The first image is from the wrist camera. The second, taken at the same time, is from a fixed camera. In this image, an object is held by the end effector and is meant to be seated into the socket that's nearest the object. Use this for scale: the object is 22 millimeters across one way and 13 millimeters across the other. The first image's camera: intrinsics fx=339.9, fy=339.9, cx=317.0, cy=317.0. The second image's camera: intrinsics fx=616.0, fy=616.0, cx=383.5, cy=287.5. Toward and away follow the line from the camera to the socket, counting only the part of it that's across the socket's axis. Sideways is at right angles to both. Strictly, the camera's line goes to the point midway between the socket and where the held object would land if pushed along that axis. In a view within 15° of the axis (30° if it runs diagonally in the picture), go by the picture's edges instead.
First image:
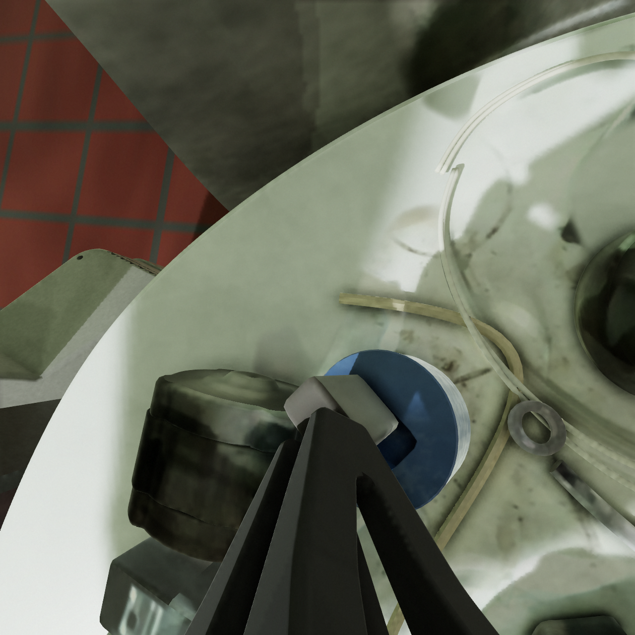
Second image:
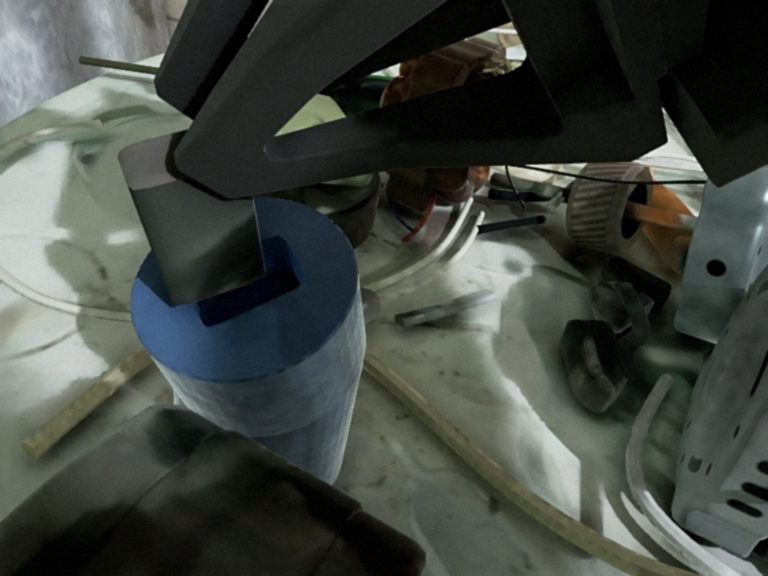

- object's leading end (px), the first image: (365, 409)
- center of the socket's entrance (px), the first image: (373, 427)
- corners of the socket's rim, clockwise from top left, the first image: (364, 381), (420, 442), (383, 478), (333, 415)
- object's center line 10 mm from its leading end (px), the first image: (356, 412)
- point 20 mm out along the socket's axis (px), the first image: (348, 433)
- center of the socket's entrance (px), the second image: (244, 279)
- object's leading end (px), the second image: (214, 276)
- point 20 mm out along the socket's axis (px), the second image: (223, 222)
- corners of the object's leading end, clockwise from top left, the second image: (160, 271), (251, 243), (269, 280), (174, 312)
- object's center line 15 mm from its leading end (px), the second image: (202, 230)
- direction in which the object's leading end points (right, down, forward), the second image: [-0.04, 0.63, 0.78]
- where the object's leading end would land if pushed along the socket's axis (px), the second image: (217, 280)
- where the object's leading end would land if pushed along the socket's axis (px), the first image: (367, 408)
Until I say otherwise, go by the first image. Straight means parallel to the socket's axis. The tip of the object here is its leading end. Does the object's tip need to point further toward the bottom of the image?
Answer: Yes
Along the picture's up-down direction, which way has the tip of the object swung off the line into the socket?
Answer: Upward
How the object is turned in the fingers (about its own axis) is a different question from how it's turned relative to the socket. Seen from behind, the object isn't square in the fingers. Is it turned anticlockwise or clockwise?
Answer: anticlockwise
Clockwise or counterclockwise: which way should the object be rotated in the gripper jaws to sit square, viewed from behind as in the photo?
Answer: Clockwise
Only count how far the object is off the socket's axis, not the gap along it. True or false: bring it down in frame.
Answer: True
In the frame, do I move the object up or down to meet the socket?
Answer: down
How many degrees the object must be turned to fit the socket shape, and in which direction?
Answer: 3° counterclockwise
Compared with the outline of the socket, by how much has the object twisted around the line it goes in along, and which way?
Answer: Clockwise, 3°.
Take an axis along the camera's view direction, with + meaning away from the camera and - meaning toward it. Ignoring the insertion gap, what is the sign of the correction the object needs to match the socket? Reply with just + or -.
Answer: -
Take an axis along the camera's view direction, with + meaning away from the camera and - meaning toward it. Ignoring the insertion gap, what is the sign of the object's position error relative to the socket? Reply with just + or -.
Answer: +
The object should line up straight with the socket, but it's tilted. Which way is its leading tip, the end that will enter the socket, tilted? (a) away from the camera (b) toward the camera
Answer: a
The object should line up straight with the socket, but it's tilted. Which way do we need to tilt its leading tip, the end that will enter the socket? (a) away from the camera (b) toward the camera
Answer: b
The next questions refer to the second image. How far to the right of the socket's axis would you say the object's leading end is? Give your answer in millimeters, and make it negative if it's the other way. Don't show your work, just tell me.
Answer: -6.0
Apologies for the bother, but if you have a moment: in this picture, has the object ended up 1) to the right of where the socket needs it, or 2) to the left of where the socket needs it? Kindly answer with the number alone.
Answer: 2
